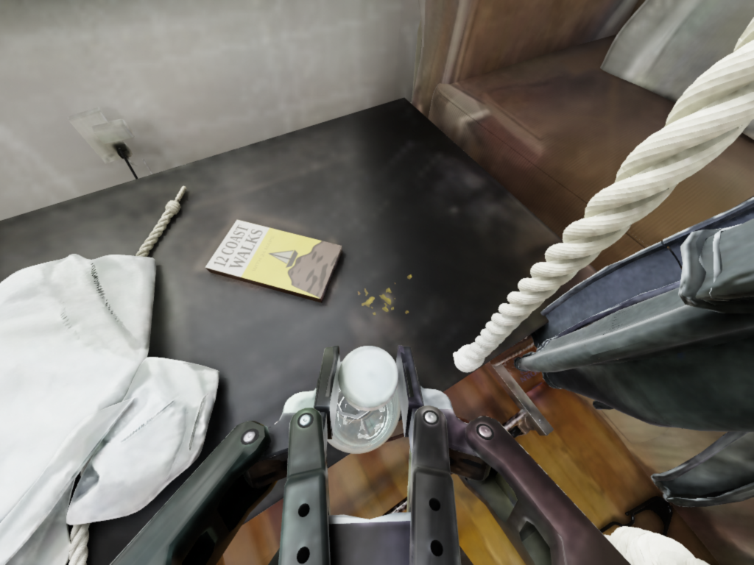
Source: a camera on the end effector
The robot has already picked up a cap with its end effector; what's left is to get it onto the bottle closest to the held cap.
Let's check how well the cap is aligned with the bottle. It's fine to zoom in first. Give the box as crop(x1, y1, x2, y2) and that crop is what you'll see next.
crop(300, 310, 440, 450)
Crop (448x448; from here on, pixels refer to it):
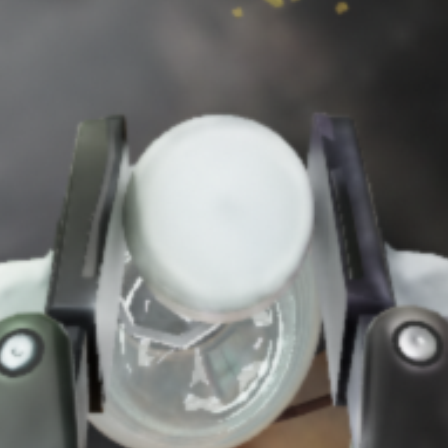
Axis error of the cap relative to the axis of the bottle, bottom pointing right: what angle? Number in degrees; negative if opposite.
1
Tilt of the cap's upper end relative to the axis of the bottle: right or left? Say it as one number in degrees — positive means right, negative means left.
-1
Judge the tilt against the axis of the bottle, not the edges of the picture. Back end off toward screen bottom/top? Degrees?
Toward screen top, 4°
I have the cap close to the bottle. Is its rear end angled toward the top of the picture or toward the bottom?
Top
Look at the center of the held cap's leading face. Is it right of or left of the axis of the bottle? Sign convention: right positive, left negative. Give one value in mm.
7.6
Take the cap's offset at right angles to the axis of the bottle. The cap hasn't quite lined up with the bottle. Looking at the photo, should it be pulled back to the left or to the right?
It should be pulled back to the left.
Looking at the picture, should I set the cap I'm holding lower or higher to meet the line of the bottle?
lower
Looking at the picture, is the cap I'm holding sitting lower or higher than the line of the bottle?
higher
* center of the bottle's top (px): [173, 266]
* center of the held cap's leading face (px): [219, 224]
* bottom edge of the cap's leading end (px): [218, 323]
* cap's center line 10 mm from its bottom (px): [218, 209]
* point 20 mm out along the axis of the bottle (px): [167, 249]
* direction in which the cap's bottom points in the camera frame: [-0.01, 0.53, 0.85]
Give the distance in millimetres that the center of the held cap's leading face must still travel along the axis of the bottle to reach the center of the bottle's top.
Hard to tell from nearly end-on: probably 0 to 10 mm. A look from the side would help.
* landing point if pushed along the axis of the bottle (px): [219, 231]
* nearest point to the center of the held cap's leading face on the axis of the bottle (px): [171, 260]
